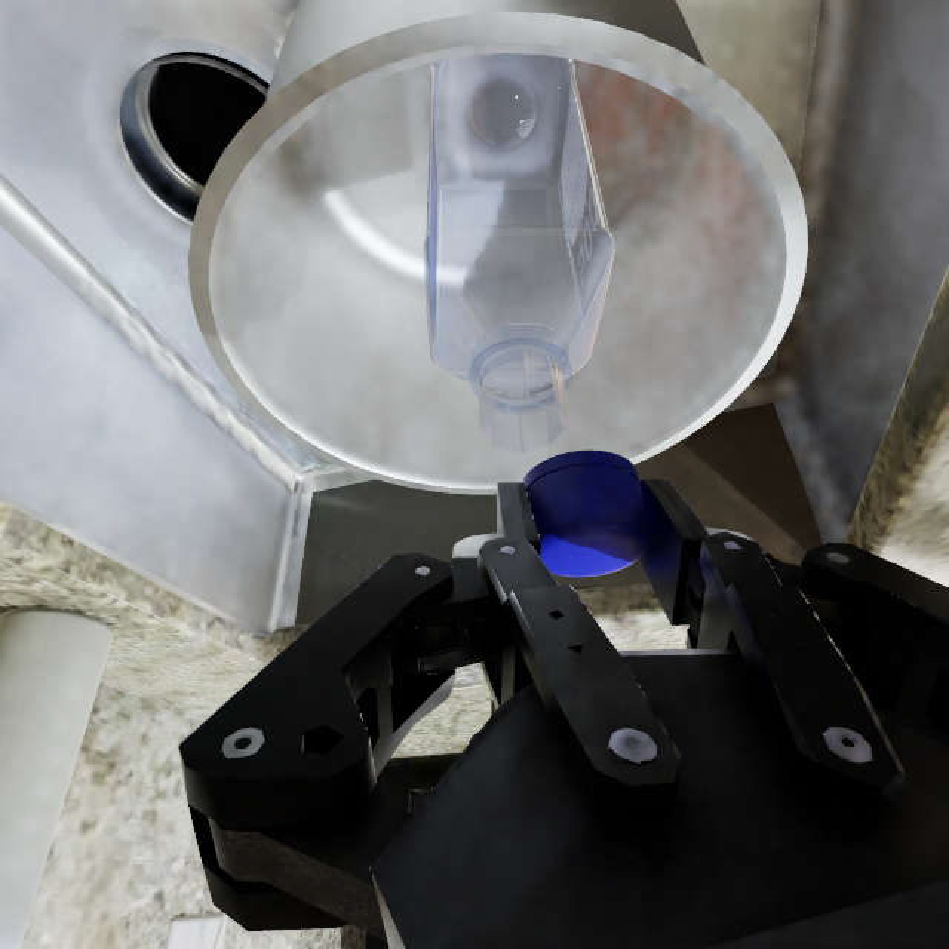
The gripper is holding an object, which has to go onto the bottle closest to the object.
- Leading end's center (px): x=579, y=483
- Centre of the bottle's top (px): x=525, y=429
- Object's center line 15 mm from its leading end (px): x=586, y=532
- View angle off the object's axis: 58°
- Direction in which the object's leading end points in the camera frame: [-0.03, -0.83, 0.56]
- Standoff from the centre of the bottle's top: 19.9 mm
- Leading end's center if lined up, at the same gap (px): x=529, y=486
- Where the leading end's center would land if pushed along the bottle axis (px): x=571, y=426
